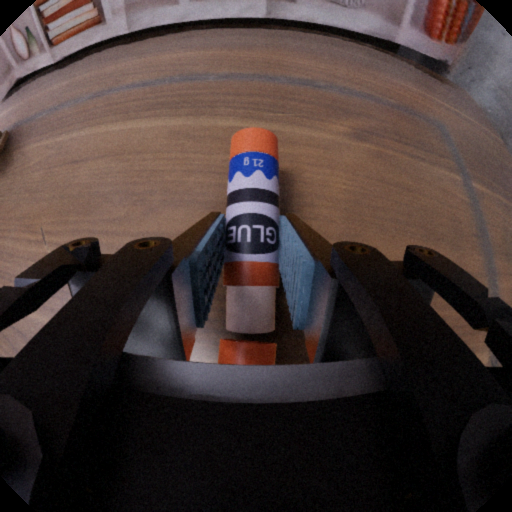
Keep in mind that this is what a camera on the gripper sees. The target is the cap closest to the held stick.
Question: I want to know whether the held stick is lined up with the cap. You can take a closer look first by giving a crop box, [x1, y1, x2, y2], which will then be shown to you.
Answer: [130, 160, 360, 390]
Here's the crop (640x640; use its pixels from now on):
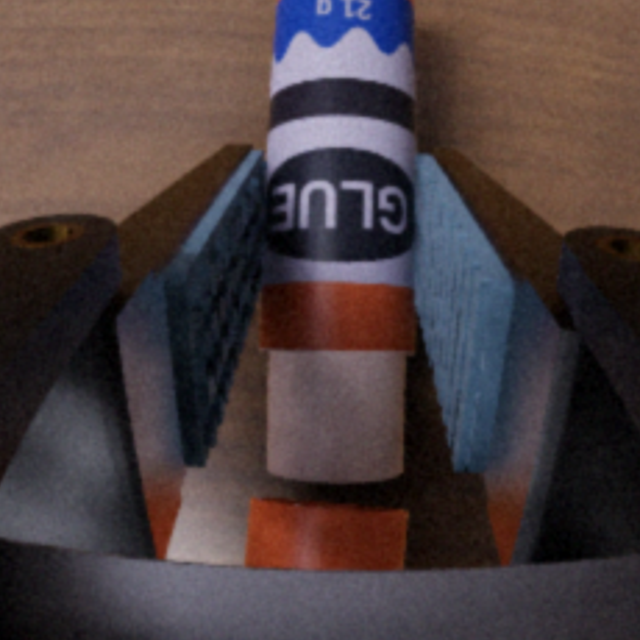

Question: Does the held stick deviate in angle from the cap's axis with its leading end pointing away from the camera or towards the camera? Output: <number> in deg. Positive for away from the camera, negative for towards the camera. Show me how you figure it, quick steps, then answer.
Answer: If it were straight, the held stick would be seen about 91° from end-on
It's seen about 79° from end-on
Its back end leans 91 - 79 = 12° towards the camera, so its leading end points away from the camera
Answer: 12
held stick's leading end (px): (334, 469)
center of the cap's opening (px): (329, 505)
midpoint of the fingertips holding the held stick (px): (340, 214)
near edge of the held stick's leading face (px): (334, 483)
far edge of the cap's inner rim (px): (329, 502)
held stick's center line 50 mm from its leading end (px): (340, 178)
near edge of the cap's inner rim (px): (328, 508)
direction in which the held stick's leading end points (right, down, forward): [-0.02, 0.99, -0.13]
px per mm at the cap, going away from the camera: 0.2
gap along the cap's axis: 6.0 mm
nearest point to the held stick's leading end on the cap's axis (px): (332, 469)
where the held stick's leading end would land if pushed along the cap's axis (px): (331, 505)
